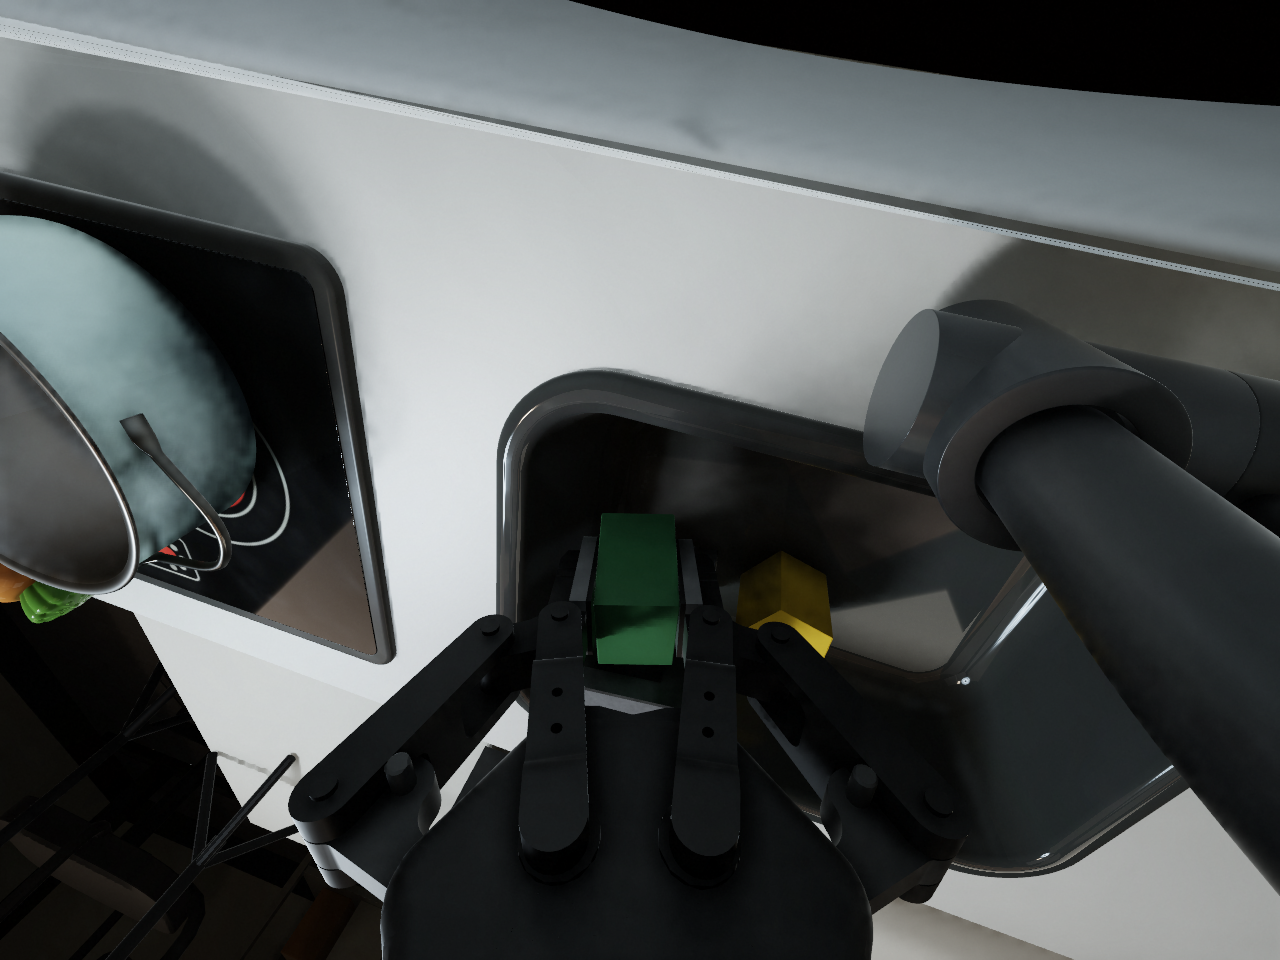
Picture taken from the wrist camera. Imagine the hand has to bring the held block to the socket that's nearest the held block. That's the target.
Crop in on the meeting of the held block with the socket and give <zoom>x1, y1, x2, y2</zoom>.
<zoom>480, 450, 740, 710</zoom>
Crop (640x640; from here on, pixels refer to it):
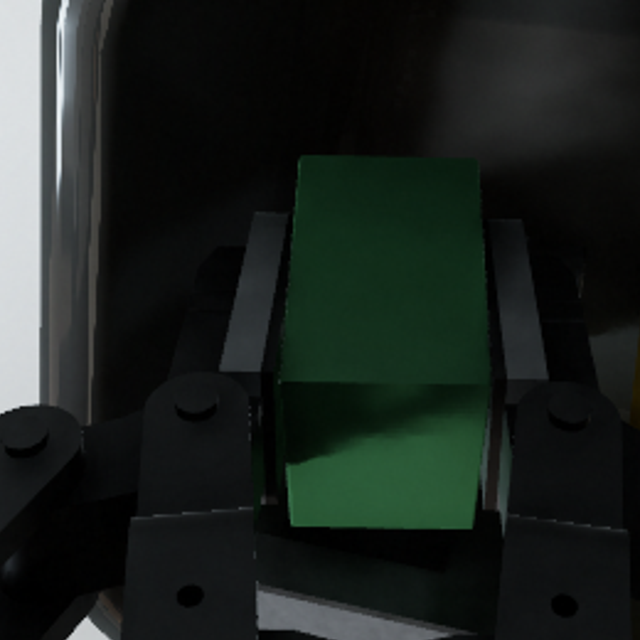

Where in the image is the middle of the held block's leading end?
x=383, y=410

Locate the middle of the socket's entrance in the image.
x=382, y=446

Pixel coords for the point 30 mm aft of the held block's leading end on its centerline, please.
x=386, y=290

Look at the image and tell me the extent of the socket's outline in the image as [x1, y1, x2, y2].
[254, 343, 491, 573]

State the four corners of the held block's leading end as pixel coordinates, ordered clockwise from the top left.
x=306, y=306, x=464, y=309, x=473, y=531, x=290, y=528

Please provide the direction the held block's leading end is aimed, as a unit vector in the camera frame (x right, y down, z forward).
[-0.02, 0.74, 0.67]

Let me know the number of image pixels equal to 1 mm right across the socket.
6.2

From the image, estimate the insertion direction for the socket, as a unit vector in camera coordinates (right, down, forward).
[-0.02, 0.86, 0.51]

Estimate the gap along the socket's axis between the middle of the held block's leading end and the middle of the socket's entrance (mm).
10.0 mm

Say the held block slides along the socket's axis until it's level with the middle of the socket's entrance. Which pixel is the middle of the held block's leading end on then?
x=382, y=455

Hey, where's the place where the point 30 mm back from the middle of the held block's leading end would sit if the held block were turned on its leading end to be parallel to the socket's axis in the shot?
x=387, y=258

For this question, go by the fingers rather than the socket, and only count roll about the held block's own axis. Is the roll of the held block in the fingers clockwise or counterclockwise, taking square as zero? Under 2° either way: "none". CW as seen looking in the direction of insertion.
none

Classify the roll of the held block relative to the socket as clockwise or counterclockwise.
counterclockwise

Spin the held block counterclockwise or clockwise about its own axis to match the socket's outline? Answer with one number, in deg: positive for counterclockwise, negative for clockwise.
-13.2

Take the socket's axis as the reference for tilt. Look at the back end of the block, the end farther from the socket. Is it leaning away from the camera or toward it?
Toward it

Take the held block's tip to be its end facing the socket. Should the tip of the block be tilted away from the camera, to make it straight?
No

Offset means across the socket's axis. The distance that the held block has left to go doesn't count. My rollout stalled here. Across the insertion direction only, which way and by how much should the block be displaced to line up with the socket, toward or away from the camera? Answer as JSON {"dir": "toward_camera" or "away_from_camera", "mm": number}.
{"dir": "away_from_camera", "mm": 1.9}

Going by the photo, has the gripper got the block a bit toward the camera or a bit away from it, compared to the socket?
A bit toward the camera, 1.9 mm.

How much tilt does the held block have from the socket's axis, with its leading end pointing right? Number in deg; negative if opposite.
0.0
